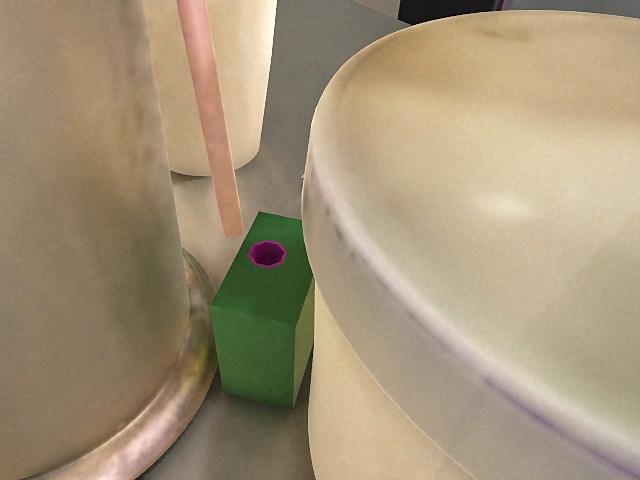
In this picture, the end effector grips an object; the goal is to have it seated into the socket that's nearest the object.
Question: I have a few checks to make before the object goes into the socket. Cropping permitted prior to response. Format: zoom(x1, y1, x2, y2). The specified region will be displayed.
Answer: zoom(150, 150, 310, 310)
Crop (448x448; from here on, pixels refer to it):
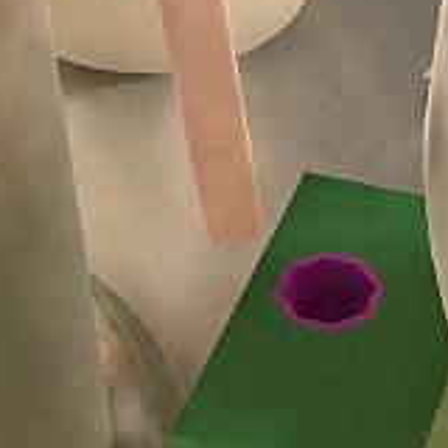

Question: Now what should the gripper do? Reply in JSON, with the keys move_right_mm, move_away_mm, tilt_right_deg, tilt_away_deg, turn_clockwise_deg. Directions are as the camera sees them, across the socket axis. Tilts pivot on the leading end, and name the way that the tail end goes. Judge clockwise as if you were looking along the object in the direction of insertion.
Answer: {"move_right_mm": 9.0, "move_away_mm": -3.2, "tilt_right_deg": 4, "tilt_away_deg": 0, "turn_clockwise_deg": 0}
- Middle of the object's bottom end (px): [234, 229]
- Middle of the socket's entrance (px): [328, 290]
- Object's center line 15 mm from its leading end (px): [212, 109]
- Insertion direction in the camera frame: [-0.05, 0.71, 0.70]
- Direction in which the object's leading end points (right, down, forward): [0.01, 0.71, 0.70]

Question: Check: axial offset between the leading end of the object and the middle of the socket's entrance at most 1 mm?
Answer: No
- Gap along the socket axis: 6 mm
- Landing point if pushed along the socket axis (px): [238, 273]
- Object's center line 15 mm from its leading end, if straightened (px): [223, 109]
